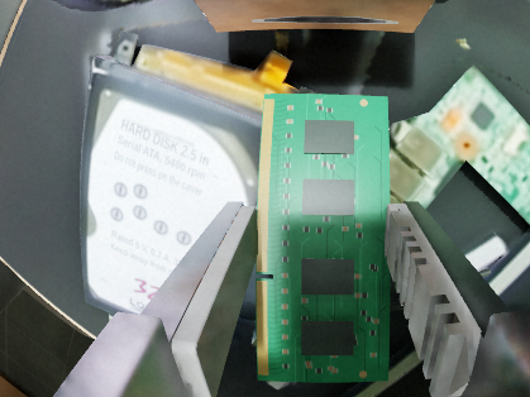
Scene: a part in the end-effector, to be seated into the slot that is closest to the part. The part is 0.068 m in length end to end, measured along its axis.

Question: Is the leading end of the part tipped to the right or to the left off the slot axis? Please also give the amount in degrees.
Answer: Right, 1 degree

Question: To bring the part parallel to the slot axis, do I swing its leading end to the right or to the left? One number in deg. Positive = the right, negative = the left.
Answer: -1

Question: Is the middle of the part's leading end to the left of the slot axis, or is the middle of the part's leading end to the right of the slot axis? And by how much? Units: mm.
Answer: Right, 0.4 mm

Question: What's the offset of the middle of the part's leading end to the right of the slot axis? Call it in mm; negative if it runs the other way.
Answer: 0.4

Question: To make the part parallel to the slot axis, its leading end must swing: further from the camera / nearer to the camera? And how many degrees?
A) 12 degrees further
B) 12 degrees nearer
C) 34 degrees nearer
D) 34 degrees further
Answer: B

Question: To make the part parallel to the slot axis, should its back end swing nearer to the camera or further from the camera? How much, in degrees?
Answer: Further, 12 degrees
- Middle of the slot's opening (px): (325, 19)
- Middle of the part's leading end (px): (326, 95)
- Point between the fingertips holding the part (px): (323, 228)
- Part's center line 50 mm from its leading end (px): (322, 308)
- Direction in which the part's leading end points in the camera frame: [0.01, -0.99, 0.16]
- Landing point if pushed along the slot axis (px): (327, 20)
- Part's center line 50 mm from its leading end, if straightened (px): (326, 297)
